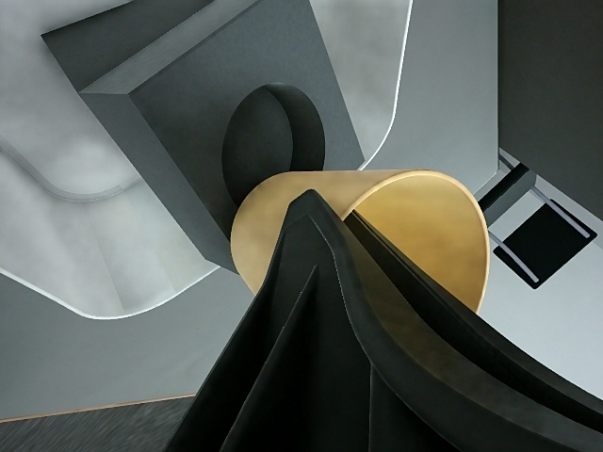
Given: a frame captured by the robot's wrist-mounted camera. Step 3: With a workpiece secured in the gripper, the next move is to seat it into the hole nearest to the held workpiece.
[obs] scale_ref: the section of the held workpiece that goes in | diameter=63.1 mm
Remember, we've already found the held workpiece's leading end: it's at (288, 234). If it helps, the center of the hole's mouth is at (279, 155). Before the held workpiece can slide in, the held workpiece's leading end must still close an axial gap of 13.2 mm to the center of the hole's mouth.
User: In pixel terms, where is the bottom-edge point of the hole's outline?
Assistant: (263, 223)
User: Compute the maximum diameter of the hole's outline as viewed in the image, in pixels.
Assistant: 141 px
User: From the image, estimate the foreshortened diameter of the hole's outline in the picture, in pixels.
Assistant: 103 px
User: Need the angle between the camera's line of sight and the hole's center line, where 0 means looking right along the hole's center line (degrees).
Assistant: 43°
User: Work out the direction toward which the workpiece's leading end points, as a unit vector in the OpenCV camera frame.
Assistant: [-0.51, -0.22, 0.83]
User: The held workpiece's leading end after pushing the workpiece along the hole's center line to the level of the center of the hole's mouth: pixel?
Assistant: (269, 228)
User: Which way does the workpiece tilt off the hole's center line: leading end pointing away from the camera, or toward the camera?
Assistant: away
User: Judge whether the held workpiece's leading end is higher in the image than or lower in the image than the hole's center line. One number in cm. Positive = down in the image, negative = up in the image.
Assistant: 3.40
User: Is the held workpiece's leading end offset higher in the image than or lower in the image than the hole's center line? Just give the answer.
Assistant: lower
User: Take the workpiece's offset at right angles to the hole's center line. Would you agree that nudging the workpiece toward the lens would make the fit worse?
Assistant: No
